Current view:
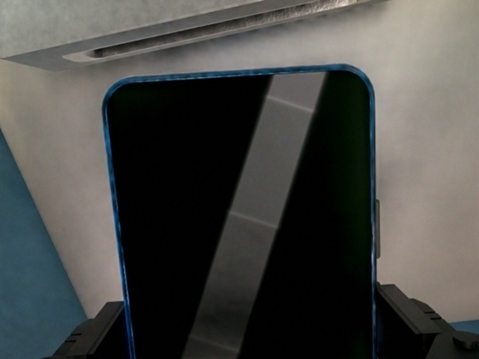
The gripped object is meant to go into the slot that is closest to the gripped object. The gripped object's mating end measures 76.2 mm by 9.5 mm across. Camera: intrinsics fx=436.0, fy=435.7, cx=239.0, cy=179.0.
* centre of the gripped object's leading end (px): (234, 69)
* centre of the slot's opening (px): (219, 27)
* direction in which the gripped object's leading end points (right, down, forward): [-0.06, -0.98, -0.16]
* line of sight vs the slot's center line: 76.5°
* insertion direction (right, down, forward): [-0.18, -0.98, -0.10]

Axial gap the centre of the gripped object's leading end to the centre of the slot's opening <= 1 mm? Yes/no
no
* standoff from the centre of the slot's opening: 12.0 mm
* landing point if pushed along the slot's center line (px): (226, 26)
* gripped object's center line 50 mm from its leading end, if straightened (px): (266, 242)

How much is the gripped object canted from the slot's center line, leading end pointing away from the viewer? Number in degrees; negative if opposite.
-3.5

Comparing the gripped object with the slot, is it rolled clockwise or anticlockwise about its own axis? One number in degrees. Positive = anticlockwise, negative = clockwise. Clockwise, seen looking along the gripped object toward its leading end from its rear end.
-5.4

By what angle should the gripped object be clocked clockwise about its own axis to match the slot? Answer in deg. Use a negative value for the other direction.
-5.4

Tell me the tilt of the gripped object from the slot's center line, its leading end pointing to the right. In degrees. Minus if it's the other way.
+6.9

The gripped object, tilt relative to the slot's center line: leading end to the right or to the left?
right
